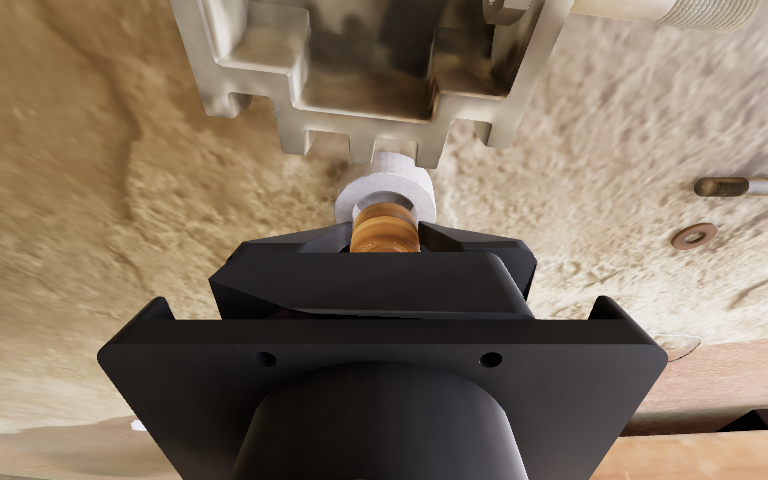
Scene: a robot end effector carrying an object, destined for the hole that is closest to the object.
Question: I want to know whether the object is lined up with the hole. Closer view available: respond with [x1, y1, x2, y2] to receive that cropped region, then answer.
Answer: [310, 150, 450, 290]
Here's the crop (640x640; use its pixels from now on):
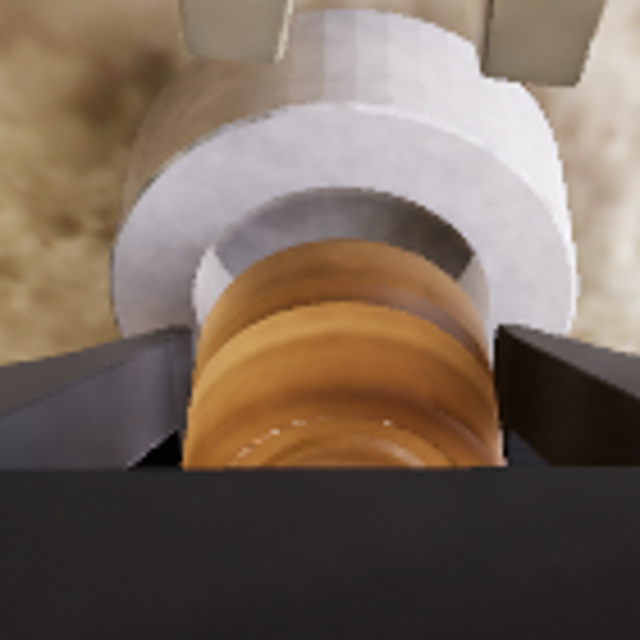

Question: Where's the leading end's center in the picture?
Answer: (343, 353)

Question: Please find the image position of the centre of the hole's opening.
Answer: (341, 306)

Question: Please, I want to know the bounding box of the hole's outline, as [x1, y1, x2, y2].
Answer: [194, 186, 488, 409]

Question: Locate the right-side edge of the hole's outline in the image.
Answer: (489, 311)

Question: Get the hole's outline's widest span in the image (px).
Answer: 294 px

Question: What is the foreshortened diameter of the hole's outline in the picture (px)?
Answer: 222 px

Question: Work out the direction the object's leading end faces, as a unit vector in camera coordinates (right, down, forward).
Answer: [0.00, -0.66, 0.76]

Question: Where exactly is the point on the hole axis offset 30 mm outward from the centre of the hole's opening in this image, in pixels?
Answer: (335, 500)

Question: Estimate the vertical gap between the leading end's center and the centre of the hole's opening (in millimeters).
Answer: 5.9 mm

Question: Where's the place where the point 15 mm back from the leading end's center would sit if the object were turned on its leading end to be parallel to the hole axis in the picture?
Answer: (340, 448)

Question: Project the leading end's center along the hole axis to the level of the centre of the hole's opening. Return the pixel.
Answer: (344, 319)

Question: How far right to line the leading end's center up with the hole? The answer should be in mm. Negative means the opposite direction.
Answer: -0.3

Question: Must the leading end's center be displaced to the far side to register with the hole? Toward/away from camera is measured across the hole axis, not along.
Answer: no

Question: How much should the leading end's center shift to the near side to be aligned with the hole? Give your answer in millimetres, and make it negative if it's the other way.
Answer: +2.0
